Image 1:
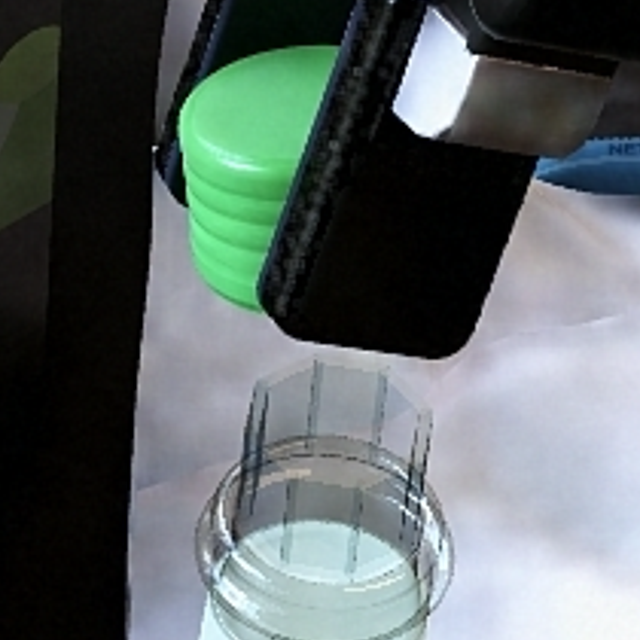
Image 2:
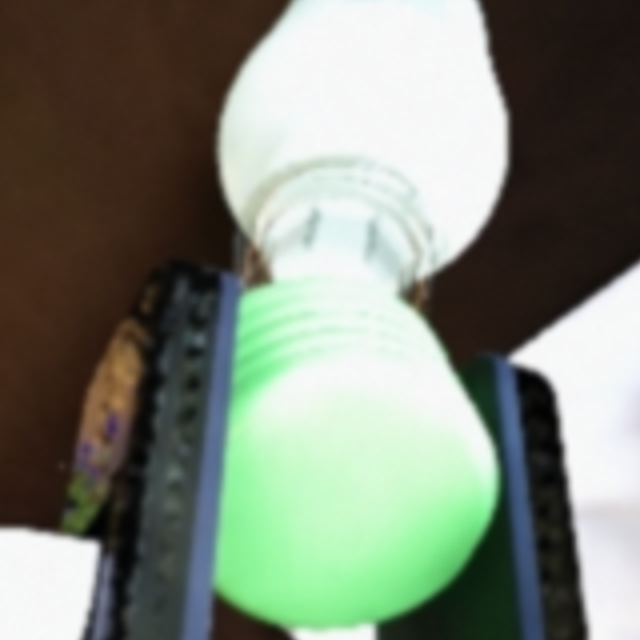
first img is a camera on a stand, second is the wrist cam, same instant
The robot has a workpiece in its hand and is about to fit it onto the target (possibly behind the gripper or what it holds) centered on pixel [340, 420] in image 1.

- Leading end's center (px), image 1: (320, 253)
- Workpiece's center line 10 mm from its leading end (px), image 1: (311, 168)
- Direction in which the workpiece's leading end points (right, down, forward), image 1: [0.05, 0.81, 0.59]
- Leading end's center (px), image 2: (306, 398)
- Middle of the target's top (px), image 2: (324, 324)
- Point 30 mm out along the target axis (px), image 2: (295, 465)
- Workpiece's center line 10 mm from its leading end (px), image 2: (325, 458)
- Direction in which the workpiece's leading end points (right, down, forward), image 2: [-0.09, -0.45, 0.89]
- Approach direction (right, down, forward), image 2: [0.17, -0.43, 0.88]
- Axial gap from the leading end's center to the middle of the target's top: 26.7 mm
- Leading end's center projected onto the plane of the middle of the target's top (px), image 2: (330, 283)
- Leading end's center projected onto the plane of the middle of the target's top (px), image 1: (300, 439)
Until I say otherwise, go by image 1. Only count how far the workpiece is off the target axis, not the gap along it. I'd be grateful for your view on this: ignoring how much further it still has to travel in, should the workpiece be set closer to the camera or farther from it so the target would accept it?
farther
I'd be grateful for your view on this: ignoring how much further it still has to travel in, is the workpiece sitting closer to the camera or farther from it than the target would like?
closer
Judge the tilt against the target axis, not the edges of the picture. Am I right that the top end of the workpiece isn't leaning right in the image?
Yes
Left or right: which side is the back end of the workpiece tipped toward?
Left
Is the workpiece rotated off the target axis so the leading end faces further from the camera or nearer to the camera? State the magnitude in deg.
10.7 degrees nearer
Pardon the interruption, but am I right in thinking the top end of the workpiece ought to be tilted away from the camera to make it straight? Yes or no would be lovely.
No
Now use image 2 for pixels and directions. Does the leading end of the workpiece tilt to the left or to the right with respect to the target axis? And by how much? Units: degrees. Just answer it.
14.8 degrees left
